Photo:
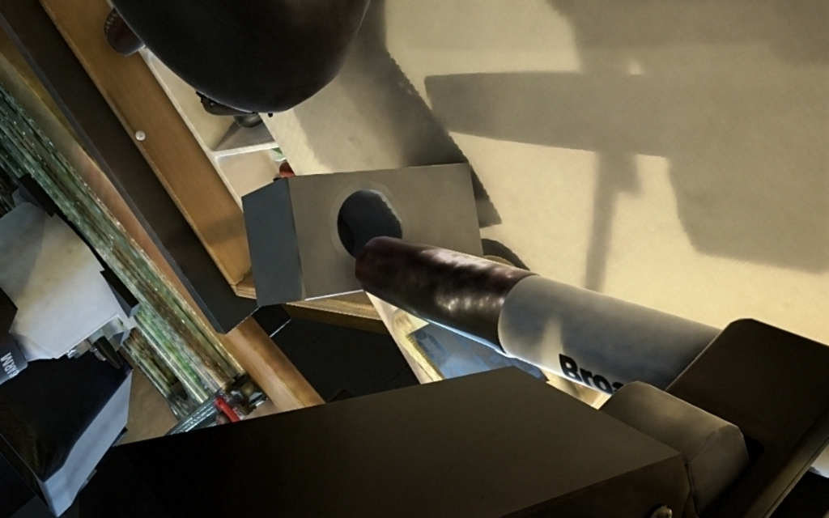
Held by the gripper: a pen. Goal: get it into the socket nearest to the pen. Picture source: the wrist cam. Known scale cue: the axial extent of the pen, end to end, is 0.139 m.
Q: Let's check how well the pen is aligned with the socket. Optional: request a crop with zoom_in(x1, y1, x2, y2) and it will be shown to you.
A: zoom_in(300, 120, 610, 430)
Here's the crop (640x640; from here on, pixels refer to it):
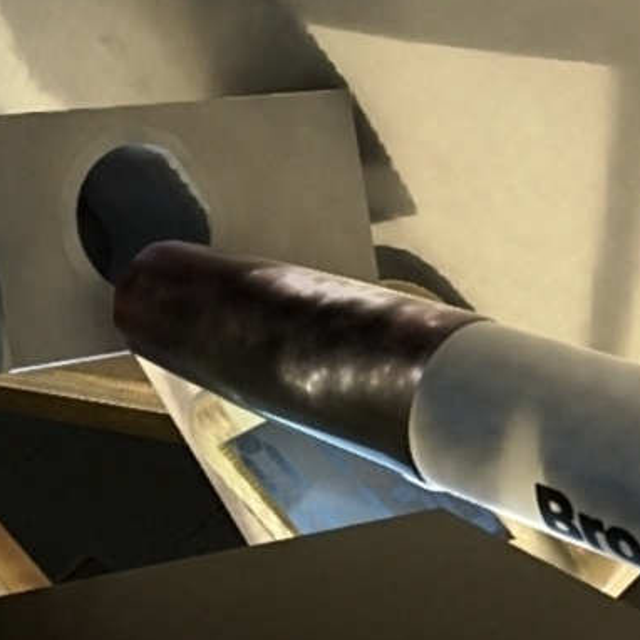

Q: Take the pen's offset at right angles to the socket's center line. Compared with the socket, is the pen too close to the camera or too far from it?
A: Too close

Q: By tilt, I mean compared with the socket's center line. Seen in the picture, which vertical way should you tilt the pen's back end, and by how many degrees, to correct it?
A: Up, 19°

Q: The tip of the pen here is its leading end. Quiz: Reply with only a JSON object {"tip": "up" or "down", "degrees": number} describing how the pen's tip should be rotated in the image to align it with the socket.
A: {"tip": "down", "degrees": 19}

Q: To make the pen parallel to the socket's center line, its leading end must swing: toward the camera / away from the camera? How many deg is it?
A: Away, 7°

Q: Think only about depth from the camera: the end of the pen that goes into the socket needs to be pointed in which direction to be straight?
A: Away from the camera

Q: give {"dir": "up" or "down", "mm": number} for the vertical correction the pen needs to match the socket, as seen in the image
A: {"dir": "up", "mm": 10.3}

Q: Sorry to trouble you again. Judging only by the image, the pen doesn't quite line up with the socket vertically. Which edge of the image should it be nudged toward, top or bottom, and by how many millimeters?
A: Top, 10.3 mm

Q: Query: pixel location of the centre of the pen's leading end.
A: (157, 299)

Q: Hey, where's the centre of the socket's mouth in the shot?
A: (146, 219)

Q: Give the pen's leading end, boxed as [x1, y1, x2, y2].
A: [108, 239, 204, 358]

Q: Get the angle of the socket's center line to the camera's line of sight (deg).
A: 30°

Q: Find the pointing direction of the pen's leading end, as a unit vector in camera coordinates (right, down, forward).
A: [-0.66, -0.21, 0.73]

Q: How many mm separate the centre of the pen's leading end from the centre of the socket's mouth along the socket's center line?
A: 6.8 mm

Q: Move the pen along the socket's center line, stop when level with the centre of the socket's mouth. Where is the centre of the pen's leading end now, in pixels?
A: (132, 303)

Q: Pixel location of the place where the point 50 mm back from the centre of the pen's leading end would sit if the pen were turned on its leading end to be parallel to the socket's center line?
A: (397, 255)

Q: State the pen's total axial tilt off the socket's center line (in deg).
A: 20°
